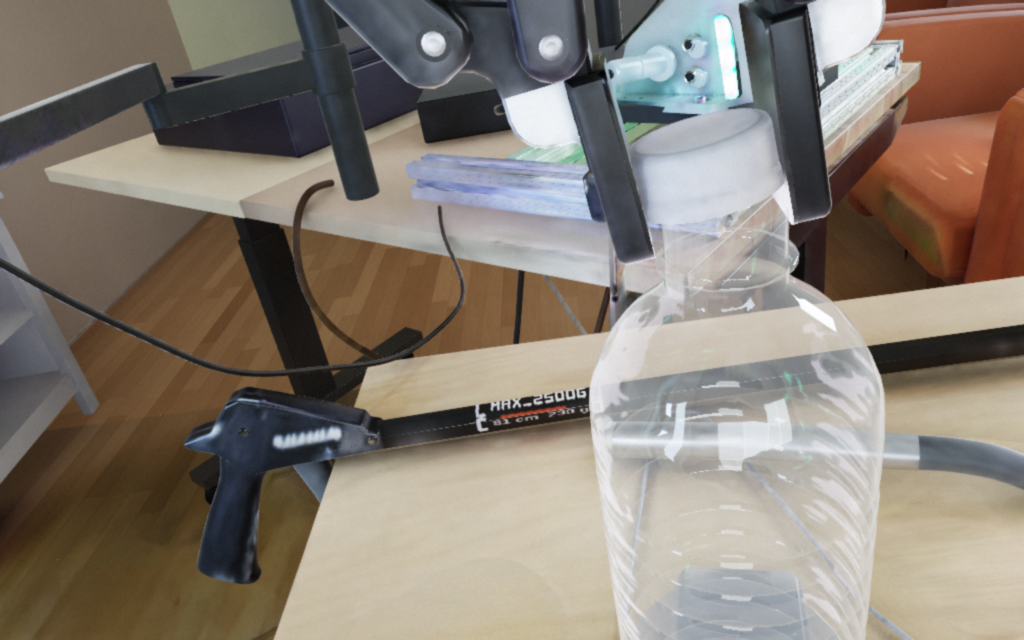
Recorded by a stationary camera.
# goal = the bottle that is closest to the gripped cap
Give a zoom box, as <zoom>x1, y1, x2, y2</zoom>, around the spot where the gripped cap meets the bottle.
<zoom>610, 20, 910, 320</zoom>
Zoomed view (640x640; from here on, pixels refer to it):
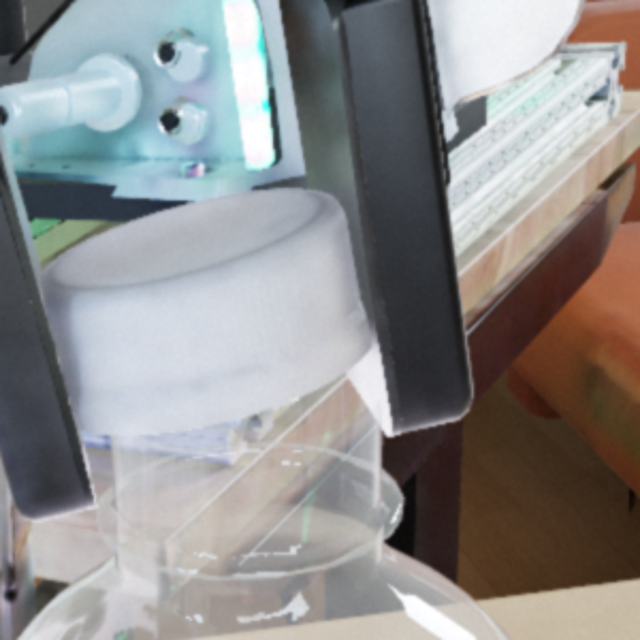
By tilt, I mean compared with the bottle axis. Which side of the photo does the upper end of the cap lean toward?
The left.
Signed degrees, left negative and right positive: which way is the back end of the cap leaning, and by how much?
-9°
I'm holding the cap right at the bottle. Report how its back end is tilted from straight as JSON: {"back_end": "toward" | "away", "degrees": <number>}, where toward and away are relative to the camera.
{"back_end": "away", "degrees": 2}
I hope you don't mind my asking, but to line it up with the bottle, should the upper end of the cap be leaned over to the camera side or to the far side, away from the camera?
Camera side
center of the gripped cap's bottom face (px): (209,370)
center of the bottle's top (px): (244,494)
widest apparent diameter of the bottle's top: 309 px
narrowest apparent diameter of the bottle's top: 126 px
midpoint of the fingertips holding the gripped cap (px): (220,435)
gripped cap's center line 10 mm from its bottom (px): (185,263)
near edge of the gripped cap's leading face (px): (208,427)
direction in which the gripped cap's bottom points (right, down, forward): [0.31, 0.86, 0.40]
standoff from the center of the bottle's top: 12 mm
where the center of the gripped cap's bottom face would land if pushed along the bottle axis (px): (214,496)
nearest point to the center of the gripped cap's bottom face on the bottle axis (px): (240,367)
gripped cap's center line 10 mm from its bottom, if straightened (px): (204,260)
